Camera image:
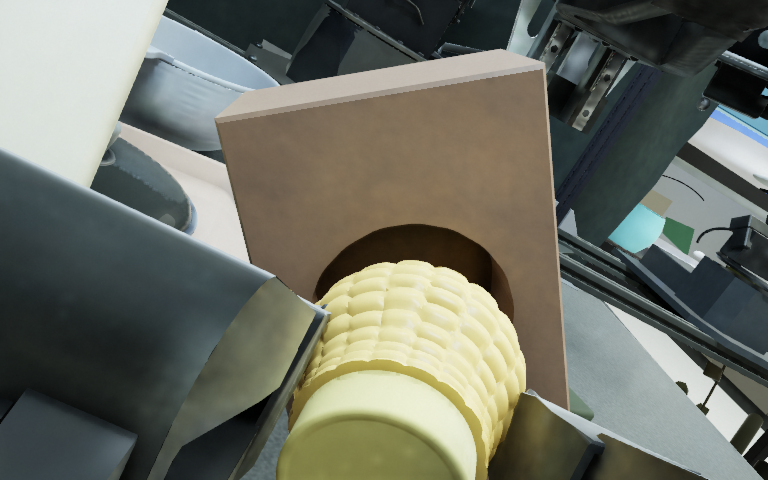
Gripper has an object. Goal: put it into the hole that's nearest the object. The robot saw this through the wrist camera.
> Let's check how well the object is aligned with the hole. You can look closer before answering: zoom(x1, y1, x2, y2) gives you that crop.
zoom(230, 100, 610, 480)
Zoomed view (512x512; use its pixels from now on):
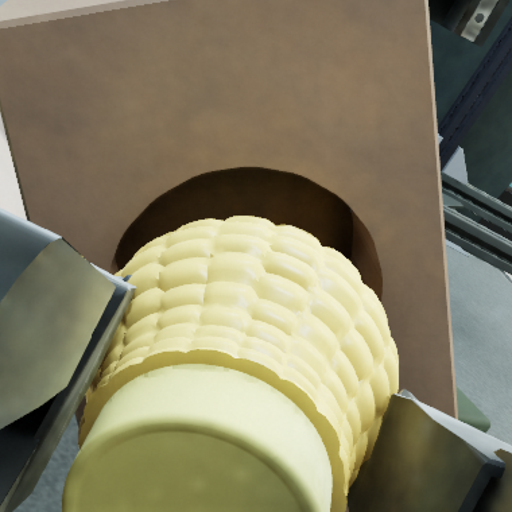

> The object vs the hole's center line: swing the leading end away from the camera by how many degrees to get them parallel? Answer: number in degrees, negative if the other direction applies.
-3

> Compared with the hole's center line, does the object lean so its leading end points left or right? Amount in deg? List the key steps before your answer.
Leading end at x=246, y=346
30 mm back along its center line: x=202, y=491
If it were straight, that would be at x=271, y=496
The difference has a component of 67.9 px left
At about 9.83 px/mm, that's 67.9 / 9.83 = 6.9 mm
Its tail end leans asin(6.9 / 30) = 13° that way, so its leading end points right
Answer: right, 13 degrees

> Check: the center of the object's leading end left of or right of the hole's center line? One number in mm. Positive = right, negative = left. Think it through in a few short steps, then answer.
Leading end at x=246, y=346, hole at x=245, y=298
Gap along the axis ≈ 13.7 mm
Pushed straight in, it lands at x=238, y=299
Its miss has a component of 7.2 px left
Scale that way ≈ 6.78 px/mm
Offset = 7.2 / 6.78 = 1.1 mm
Answer: -1.1

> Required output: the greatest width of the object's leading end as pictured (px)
288 px

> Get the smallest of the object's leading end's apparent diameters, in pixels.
246 px

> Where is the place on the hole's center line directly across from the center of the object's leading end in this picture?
x=254, y=345
